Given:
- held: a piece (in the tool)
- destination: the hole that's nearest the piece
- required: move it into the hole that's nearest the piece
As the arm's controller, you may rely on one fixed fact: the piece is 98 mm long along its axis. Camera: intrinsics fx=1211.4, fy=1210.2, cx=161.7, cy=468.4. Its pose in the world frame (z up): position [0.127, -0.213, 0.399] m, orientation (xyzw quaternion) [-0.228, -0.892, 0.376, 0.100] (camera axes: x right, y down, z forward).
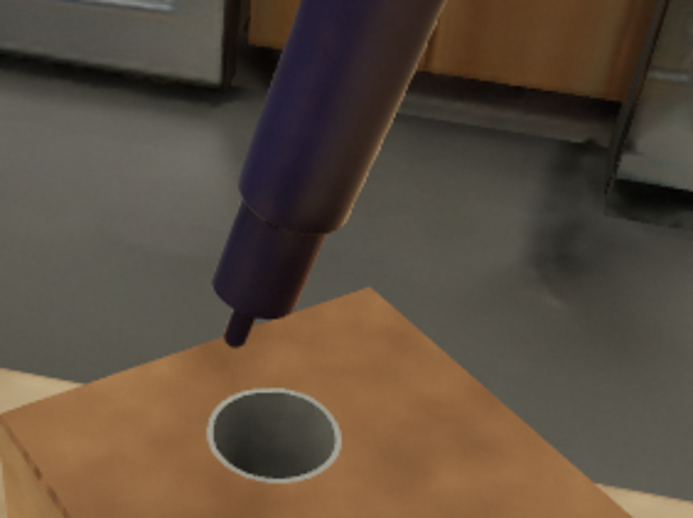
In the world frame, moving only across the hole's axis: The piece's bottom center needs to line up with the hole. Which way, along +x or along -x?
-x
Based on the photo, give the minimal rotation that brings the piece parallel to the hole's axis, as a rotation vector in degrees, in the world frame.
[8, 13, 0]
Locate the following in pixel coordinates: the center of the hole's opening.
(273, 433)
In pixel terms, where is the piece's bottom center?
(231, 345)
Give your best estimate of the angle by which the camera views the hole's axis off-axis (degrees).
48
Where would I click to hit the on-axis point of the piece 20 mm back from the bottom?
(294, 191)
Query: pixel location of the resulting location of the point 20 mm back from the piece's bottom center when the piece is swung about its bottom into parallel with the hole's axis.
(241, 184)
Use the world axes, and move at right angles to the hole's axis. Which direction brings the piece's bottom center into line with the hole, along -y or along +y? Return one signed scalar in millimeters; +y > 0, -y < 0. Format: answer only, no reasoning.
3.7
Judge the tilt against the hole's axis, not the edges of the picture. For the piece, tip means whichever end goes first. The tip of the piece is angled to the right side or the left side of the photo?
It is angled to the left side.
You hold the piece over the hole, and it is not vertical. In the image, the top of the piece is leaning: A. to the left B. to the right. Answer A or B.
B
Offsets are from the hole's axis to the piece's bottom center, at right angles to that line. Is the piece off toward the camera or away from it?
away
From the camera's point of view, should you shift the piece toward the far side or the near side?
The near side
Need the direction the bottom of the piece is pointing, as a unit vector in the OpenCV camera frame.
[-0.27, 0.69, 0.67]
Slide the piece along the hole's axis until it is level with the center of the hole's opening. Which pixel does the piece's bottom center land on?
(227, 425)
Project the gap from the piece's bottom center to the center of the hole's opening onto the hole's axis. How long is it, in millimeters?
11.9 mm
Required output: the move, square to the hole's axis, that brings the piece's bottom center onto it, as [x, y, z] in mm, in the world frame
[-4.1, 3.7, 0.0]
